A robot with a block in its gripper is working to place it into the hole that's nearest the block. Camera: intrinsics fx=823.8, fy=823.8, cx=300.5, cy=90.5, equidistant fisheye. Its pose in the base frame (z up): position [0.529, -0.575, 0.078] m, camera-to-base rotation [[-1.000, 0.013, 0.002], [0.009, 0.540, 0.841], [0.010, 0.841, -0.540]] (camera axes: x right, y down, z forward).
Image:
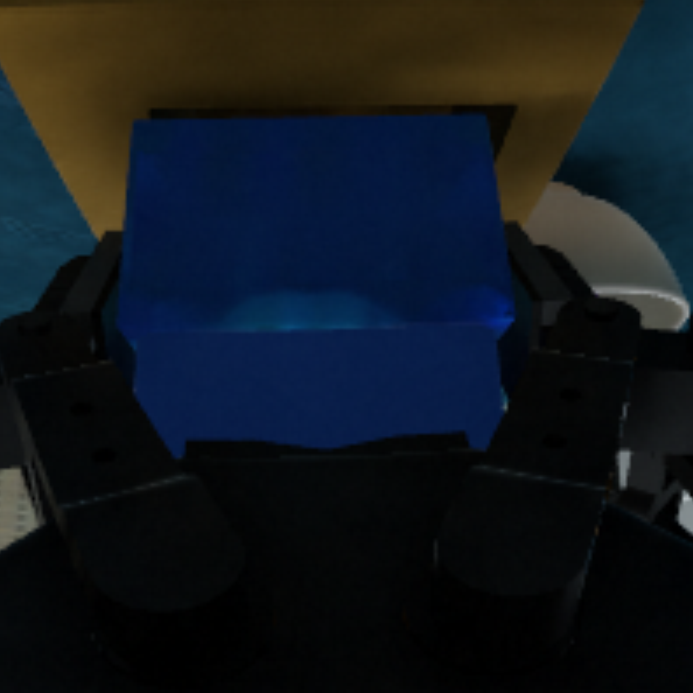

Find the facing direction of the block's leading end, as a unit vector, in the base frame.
[0.01, 0.00, -1.00]
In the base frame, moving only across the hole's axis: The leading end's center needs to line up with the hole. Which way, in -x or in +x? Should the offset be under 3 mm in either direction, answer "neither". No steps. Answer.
-x
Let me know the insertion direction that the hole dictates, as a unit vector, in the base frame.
[0.00, 0.00, -1.00]
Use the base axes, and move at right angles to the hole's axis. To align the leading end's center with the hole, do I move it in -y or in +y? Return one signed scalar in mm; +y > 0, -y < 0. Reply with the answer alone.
3.4
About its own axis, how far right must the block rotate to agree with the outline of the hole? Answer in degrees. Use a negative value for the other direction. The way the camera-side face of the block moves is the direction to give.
-1
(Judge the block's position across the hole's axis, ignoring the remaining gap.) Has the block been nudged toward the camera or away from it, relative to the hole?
Toward it
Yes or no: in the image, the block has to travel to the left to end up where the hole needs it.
No
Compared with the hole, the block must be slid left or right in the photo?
Right
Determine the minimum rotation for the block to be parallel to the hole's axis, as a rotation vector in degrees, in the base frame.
[0, 1, 0]
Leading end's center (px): (309, 196)
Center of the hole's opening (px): (330, 189)
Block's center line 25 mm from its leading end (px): (312, 312)
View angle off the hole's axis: 64°
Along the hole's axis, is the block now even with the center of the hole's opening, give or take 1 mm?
No
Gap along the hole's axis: 3.0 mm
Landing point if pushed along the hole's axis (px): (309, 182)
